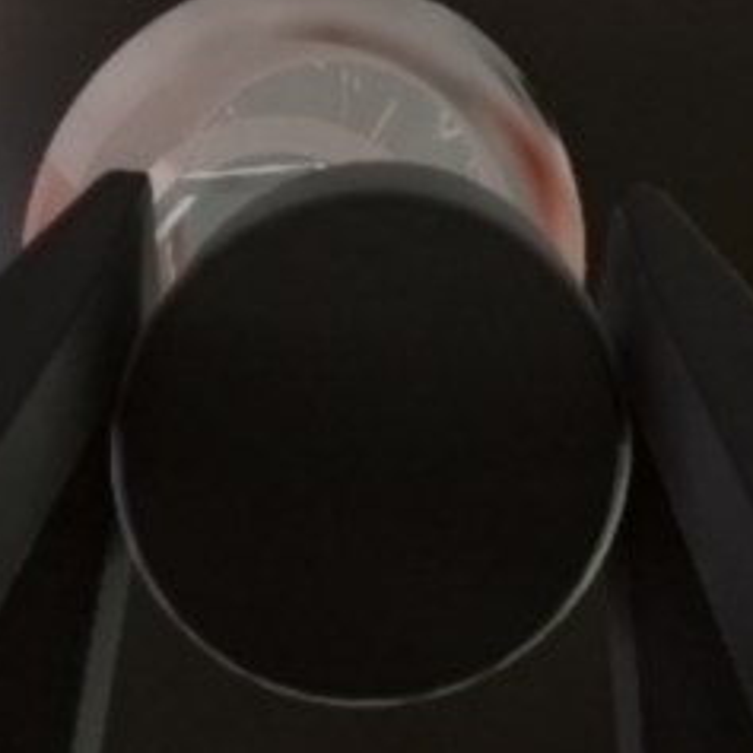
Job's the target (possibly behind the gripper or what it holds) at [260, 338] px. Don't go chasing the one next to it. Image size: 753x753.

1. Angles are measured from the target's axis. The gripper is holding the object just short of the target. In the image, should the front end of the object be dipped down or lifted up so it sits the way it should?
down
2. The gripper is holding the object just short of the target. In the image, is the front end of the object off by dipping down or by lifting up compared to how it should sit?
up
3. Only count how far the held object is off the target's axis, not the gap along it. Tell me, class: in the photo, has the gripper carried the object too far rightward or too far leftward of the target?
It has carried it too far rightward.
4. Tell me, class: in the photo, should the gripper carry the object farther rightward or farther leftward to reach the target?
It should carry it farther leftward.
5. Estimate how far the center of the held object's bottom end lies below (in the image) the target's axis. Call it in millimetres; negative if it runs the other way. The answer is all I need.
2
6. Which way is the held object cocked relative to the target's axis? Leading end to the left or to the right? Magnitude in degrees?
0°
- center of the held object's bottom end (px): [373, 401]
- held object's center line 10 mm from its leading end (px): [372, 440]
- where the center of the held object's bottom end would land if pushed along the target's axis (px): [374, 366]
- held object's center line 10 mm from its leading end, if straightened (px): [372, 429]
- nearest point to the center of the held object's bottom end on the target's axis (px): [243, 369]
